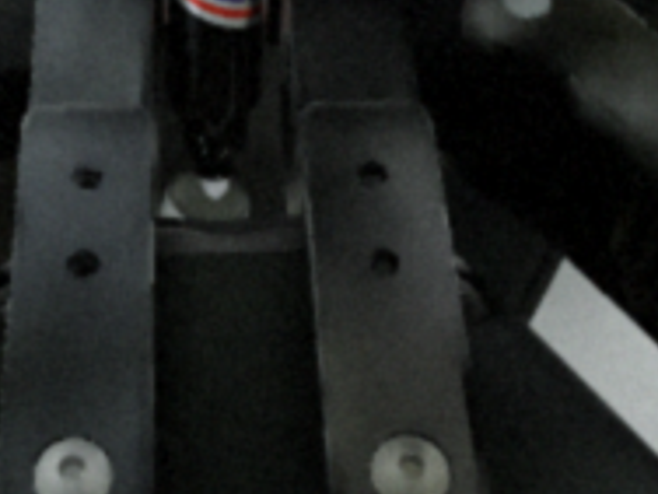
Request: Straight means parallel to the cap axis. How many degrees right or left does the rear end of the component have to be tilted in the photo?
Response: 14° right.

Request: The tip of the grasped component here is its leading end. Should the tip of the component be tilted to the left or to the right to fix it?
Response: The tip should be tilted to the left.

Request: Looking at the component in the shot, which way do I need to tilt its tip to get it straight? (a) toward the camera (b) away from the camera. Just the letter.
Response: a

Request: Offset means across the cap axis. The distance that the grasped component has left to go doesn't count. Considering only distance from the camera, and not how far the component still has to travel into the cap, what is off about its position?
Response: It is too close to the camera
